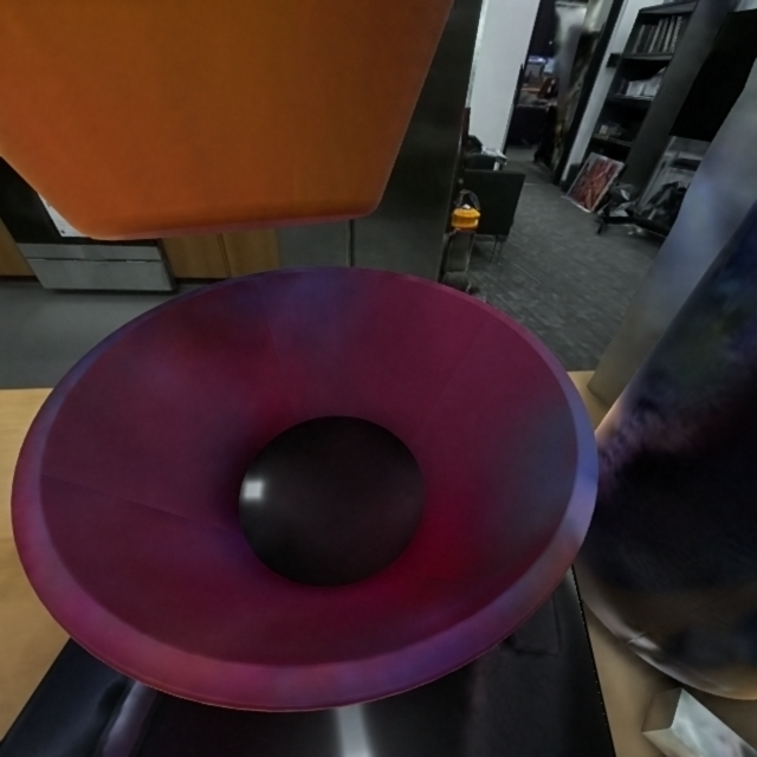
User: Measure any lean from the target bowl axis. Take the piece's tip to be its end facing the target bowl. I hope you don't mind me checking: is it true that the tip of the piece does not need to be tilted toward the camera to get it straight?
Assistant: Yes

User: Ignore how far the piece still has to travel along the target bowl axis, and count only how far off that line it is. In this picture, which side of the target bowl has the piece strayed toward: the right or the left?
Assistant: It has strayed toward the left.

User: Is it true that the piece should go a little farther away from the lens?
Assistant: No

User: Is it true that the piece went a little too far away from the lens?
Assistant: Yes

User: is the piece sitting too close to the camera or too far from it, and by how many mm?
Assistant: too far from the camera, 26 mm

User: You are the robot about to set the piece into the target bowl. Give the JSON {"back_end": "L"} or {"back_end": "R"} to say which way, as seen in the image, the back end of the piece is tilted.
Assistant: {"back_end": "L"}

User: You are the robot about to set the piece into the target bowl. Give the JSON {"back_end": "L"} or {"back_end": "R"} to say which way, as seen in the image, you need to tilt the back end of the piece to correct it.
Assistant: {"back_end": "R"}

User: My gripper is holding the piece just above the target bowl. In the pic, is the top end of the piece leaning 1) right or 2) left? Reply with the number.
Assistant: 2
